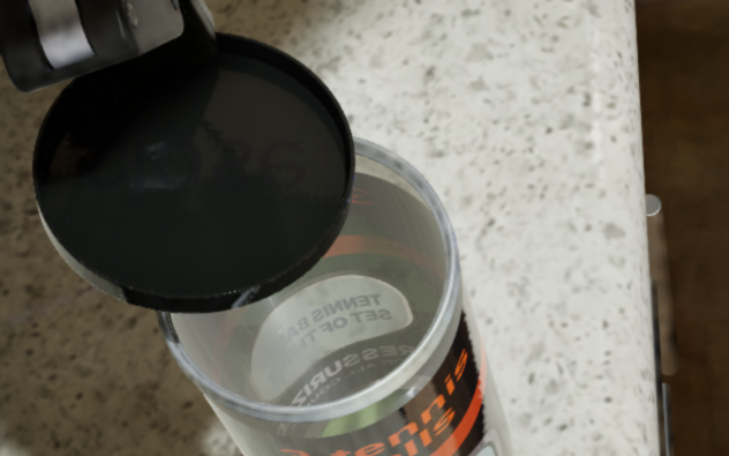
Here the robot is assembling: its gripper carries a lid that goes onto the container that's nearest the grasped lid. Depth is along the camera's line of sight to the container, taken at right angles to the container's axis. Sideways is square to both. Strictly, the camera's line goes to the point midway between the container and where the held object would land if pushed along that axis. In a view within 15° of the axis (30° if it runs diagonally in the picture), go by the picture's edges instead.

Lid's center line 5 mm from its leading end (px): [194, 166]
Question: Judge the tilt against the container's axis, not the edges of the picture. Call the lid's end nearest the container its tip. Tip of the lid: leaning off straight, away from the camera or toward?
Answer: Toward
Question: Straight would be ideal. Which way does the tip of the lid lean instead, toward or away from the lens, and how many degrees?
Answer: Toward the lens, 2°
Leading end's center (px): [195, 177]
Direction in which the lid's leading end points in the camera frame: [-0.02, 0.53, 0.85]
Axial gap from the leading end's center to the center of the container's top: 21 mm
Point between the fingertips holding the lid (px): [179, 49]
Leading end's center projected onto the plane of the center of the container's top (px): [215, 214]
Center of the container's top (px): [302, 266]
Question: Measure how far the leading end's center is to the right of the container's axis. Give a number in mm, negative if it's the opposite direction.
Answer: -13
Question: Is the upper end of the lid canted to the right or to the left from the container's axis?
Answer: Right
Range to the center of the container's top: 53.2 cm
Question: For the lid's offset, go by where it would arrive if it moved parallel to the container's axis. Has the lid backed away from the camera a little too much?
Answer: Yes
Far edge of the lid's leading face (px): [136, 61]
